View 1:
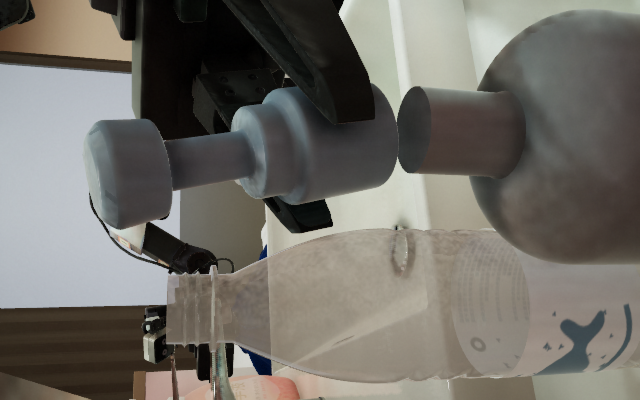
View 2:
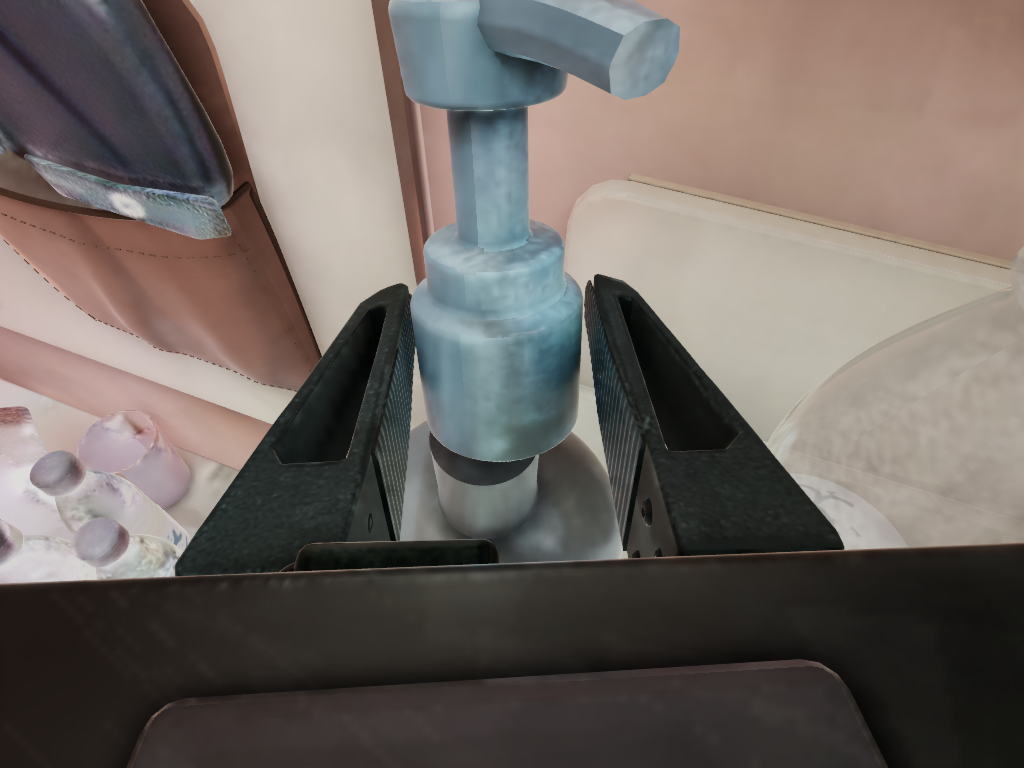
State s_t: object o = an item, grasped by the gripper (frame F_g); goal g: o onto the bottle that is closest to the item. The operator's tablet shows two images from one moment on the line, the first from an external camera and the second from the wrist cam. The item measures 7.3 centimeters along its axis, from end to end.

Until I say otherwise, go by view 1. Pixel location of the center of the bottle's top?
[412, 130]
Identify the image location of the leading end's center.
[366, 134]
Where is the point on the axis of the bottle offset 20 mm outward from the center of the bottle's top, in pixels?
[341, 126]
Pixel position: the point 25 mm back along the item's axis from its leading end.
[285, 147]
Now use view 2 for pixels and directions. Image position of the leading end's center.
[502, 411]
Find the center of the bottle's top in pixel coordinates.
[484, 435]
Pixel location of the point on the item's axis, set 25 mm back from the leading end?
[496, 298]
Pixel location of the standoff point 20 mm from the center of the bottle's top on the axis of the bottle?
[481, 380]
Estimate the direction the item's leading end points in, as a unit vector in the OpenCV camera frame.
[0.03, 0.80, 0.60]
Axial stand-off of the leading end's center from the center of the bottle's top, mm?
11.6 mm
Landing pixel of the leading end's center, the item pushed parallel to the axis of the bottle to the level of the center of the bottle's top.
[502, 441]
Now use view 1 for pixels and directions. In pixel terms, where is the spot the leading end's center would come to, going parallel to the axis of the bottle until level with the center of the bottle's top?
[406, 136]
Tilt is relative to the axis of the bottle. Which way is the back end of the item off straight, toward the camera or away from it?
Toward the camera, by 15.0°.
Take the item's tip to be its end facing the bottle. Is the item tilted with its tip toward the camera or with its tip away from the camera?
It's tilted 15.0° with its tip away from the camera.
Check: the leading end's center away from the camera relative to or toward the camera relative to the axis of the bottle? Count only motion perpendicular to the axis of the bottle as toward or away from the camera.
Away
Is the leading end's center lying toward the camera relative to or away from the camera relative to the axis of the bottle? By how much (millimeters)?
Away, 3.6 mm
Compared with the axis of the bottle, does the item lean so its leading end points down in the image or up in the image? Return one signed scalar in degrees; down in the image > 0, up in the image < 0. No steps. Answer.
-10.1
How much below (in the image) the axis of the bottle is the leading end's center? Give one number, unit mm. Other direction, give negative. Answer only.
1.9
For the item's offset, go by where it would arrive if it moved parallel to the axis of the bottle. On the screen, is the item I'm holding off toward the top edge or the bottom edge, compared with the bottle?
bottom
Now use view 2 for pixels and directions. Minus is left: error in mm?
3.7 mm
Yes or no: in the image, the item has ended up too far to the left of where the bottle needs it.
No
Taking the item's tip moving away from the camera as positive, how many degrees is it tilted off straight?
-18.0°
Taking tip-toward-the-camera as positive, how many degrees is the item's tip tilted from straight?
18.0 degrees
